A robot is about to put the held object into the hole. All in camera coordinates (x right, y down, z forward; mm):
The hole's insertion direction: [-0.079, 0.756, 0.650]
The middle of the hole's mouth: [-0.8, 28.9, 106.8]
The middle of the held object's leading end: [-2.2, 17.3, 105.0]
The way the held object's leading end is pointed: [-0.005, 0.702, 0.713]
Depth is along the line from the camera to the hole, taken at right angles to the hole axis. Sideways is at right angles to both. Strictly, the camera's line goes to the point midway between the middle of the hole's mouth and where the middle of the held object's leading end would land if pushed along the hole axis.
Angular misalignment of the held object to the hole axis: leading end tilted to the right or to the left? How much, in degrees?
Right, 4 deg

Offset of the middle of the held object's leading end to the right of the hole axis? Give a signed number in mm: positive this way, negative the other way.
-3

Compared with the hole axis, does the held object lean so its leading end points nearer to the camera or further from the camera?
Further

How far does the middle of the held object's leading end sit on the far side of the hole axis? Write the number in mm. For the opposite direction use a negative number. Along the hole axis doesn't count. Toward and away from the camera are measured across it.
6
